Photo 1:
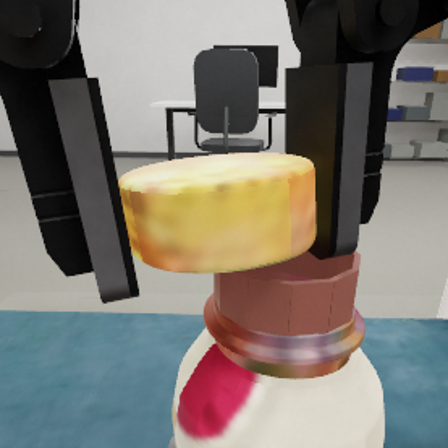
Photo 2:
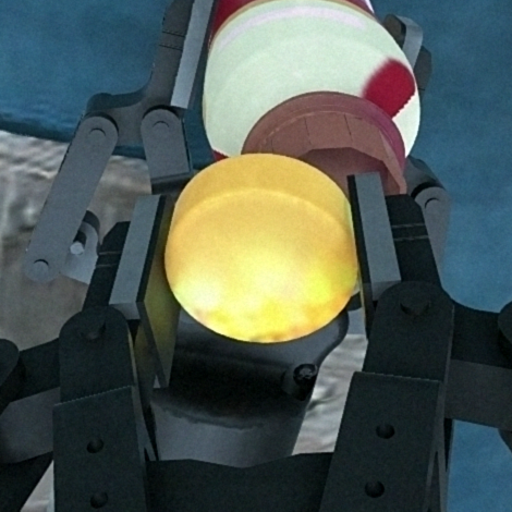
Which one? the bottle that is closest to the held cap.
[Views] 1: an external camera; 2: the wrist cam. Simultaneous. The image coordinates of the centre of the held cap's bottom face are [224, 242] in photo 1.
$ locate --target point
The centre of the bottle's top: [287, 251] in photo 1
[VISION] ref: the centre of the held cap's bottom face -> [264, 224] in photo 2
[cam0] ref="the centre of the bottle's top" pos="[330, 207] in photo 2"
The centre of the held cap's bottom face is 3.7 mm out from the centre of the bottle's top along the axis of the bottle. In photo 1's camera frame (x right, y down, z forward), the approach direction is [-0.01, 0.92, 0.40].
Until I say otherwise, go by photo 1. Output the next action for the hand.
Tilt the held cap's back end 4° to the right, pivoting on its leading end. Move the held cap 13.9 mm to the right and 4.8 mm away from the viewer. Then push it straight on.
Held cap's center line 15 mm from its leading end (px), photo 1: [218, 171]
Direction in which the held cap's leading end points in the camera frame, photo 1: [0.07, 0.92, 0.40]
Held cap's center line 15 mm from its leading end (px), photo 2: [262, 268]
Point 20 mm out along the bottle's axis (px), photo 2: [342, 266]
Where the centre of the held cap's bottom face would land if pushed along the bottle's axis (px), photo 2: [263, 214]
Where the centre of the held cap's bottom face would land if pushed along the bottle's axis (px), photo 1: [224, 257]
